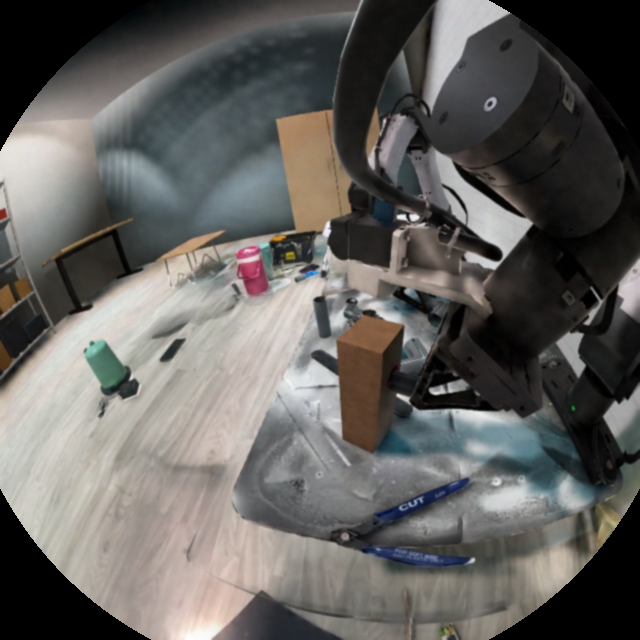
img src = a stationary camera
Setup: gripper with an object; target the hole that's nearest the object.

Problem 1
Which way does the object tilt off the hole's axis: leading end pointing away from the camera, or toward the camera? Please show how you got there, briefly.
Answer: If it were straight, the object would be seen about 76° from end-on
It's seen about 71° from end-on
Its rear end leans 76 - 71 = 5° toward the camera, so its leading end points away from the camera
So: away

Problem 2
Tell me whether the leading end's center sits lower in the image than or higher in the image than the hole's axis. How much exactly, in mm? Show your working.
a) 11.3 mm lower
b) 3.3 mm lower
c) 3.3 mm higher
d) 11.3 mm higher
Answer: Leading end at (392, 380), hole at (392, 376)
Gap along the axis ≈ 0.7 mm
Pushed straight in, it lands at (392, 380)
Its miss has a component of 3.8 px down in the image
Scale that way ≈ 1.15 px/mm
Offset = 3.8 / 1.15 = 3.3 mm
So: b

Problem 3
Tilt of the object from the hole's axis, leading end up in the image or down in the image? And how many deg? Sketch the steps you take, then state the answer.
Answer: Leading end at (392, 380)
20 mm back along its center line: (414, 386)
If it were straight, that would be at (414, 387)
The difference has a component of 0.9 px up in the image
At about 1.19 px/mm, that's 0.9 / 1.19 = 0.8 mm
Its rear end leans asin(0.8 / 20) = 2° that way, so its leading end points down in the image
So: down, 2°

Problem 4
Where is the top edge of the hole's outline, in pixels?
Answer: (396, 364)

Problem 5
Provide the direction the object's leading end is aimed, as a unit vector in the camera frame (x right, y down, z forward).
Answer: [-0.76, -0.16, 0.62]

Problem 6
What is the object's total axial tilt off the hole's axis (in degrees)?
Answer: 5°
